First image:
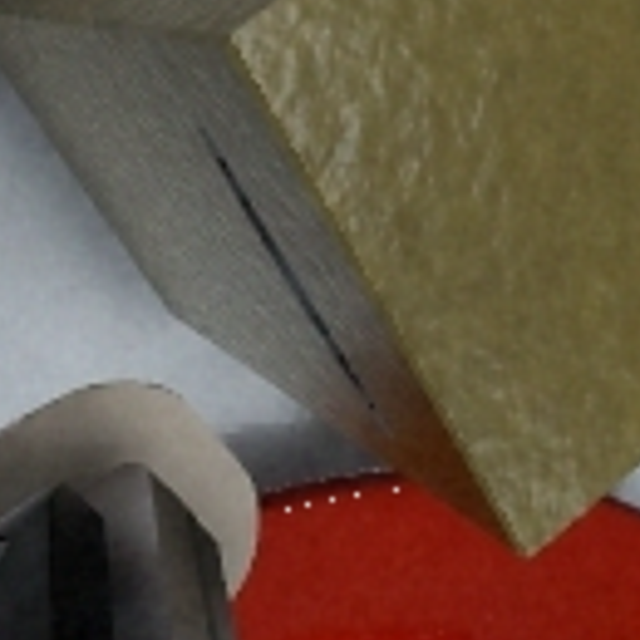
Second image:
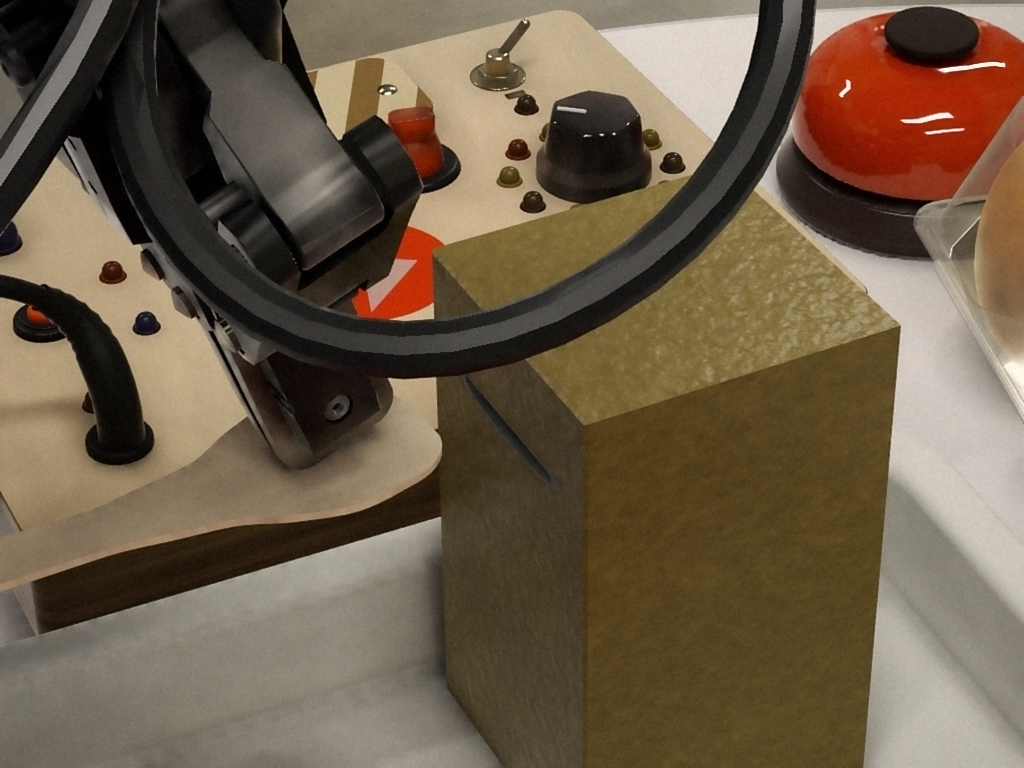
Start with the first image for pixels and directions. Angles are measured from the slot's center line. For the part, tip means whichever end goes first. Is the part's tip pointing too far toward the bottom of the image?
No
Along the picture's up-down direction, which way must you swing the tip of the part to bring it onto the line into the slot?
Downward
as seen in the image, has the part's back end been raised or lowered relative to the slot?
it's been lowered.
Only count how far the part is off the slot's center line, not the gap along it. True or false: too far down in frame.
True
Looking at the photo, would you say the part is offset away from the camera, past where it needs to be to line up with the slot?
No
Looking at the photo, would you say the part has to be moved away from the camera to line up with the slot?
Yes
